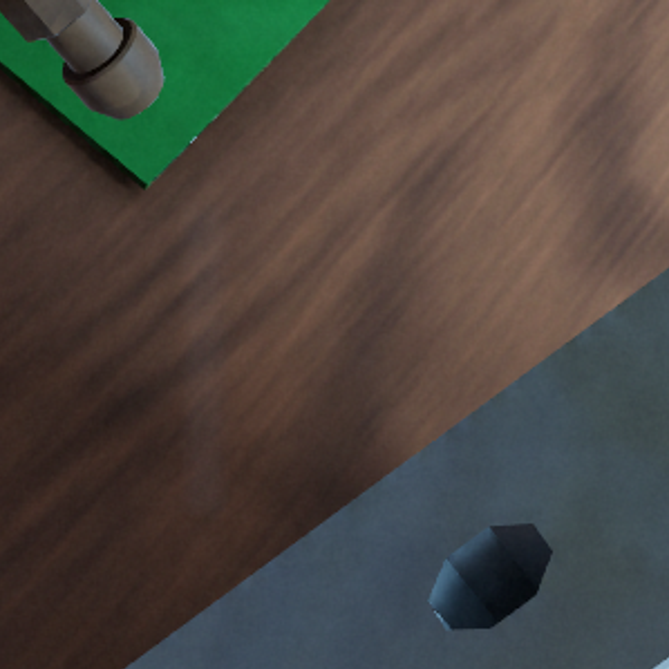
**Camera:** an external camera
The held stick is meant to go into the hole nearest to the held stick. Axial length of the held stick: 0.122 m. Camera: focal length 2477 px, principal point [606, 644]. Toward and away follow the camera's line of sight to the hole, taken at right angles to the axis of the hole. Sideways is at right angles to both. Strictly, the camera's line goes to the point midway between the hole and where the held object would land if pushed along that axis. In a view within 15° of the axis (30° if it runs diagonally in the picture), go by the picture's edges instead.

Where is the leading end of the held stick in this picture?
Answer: [138, 97]
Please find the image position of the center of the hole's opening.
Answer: [489, 576]
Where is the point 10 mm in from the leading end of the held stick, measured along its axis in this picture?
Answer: [68, 15]
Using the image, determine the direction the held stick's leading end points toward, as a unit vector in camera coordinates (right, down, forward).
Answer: [0.48, 0.55, 0.69]
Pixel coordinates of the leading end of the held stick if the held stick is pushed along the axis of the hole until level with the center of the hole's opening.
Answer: [495, 554]
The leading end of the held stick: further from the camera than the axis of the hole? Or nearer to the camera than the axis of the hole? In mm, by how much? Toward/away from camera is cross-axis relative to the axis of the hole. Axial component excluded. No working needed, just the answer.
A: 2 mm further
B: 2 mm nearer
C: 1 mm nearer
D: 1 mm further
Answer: A
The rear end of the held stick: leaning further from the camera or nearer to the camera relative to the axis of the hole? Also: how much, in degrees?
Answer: nearer, 2 degrees
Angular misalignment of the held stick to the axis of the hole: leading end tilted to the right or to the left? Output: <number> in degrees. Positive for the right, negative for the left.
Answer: +3
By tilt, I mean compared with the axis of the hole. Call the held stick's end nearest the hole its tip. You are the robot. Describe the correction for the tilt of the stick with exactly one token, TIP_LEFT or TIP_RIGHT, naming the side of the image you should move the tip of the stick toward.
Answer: TIP_LEFT
